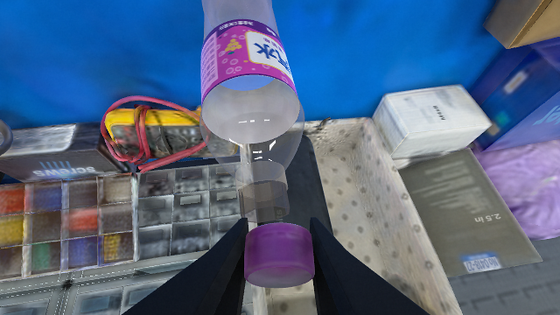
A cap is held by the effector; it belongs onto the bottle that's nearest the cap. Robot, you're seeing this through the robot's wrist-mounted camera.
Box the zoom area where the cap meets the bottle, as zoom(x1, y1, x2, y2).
zoom(190, 175, 330, 315)
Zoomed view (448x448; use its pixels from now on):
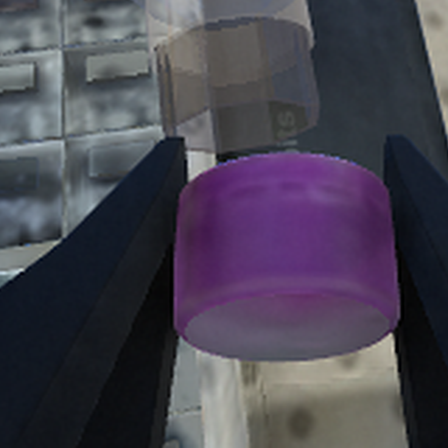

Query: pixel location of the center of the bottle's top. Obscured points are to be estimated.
(242, 127)

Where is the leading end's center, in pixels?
(283, 203)

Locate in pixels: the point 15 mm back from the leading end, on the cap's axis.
(287, 314)

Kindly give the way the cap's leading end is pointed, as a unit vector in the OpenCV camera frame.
[-0.03, -0.72, 0.69]

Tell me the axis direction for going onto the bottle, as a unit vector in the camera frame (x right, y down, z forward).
[-0.16, -0.85, 0.50]

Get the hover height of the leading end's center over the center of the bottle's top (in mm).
12 mm

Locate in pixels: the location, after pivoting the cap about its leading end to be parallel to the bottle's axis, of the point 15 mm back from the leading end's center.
(301, 318)

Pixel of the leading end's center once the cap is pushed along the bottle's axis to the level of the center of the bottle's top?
(271, 123)

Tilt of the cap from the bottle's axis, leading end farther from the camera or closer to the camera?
Farther

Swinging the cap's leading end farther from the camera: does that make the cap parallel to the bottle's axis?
No

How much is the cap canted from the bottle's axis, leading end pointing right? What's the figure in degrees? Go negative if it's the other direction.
7

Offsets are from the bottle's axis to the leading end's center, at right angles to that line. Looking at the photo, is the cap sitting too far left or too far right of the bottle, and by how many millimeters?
Too far right, 4 mm

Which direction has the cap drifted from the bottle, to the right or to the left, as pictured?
It has drifted to the right.
